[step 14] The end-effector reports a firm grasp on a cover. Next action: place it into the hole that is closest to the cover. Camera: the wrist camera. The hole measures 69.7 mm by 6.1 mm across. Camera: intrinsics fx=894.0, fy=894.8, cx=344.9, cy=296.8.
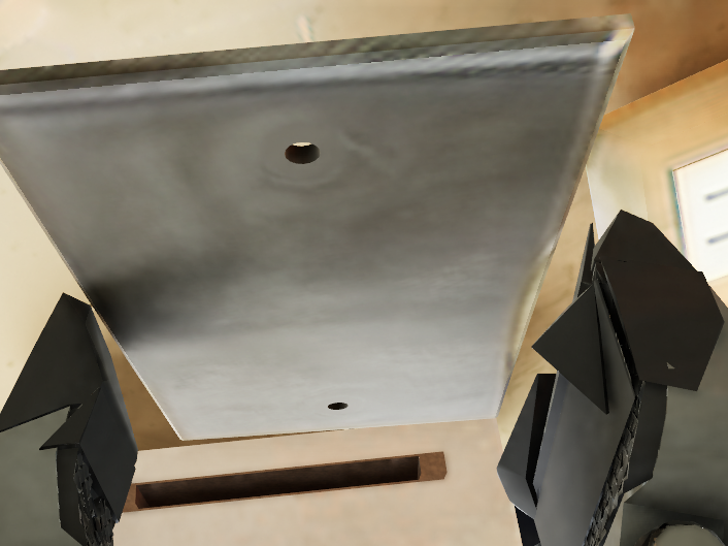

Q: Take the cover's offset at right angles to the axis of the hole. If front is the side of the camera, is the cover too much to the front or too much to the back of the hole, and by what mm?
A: Too much to the front, 6.3 mm.

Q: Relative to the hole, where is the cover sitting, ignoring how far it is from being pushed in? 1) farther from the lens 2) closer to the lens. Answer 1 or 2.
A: 2

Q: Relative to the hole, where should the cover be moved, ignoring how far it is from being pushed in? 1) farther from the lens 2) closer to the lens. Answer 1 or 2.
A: 1

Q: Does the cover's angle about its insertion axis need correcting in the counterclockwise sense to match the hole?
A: Yes.

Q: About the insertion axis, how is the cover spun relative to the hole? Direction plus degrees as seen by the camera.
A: CW 2°

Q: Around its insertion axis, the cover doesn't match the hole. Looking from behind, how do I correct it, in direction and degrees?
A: Counter-clockwise by 2°

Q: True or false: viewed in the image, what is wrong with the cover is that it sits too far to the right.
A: True

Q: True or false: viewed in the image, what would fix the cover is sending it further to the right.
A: False

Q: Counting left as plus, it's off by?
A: -15.7 mm

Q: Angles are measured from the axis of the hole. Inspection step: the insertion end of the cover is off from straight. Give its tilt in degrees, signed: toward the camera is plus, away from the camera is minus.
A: -7°

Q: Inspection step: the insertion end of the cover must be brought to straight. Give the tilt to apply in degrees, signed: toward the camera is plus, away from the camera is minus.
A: 7°

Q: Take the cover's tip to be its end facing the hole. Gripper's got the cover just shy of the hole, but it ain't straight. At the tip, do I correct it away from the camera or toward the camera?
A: Toward
